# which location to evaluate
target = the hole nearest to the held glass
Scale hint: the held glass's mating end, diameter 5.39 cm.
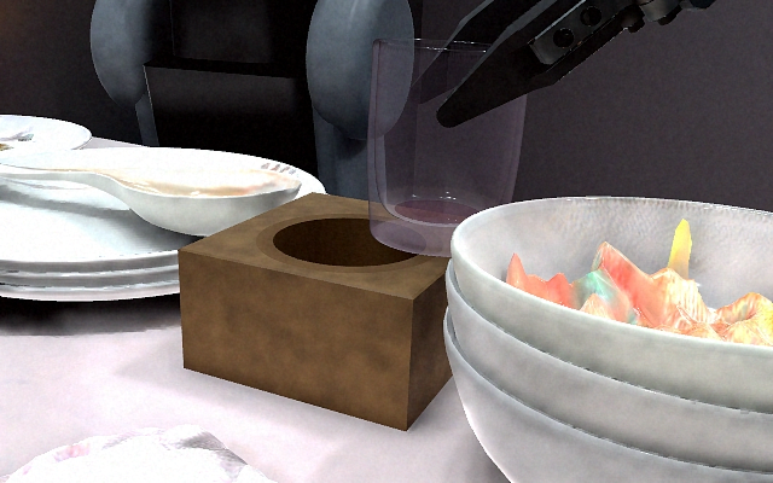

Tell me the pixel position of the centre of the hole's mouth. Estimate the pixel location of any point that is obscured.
[350, 240]
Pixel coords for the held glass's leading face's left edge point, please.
[369, 231]
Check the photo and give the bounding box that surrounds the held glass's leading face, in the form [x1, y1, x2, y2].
[370, 217, 501, 258]
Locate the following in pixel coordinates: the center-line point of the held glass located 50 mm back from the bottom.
[447, 100]
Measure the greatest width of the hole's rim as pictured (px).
154 px
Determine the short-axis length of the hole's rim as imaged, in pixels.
48 px
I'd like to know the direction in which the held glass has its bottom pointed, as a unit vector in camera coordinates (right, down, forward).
[-0.06, 0.95, 0.31]
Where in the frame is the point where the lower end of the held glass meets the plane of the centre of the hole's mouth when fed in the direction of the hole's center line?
[435, 238]
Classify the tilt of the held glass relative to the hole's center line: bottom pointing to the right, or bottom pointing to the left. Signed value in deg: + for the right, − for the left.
-1.5
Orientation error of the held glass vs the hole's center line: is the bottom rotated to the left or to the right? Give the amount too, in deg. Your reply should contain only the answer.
Left, 1.5°
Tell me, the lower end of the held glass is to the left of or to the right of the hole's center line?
Right
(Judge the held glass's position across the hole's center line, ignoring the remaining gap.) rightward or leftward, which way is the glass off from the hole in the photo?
rightward
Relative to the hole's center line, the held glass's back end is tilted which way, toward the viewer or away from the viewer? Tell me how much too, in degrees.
Away, 0.6°
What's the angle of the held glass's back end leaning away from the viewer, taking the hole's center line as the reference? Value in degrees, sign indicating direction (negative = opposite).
+0.6
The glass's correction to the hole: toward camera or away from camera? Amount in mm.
Toward camera, 6.6 mm.
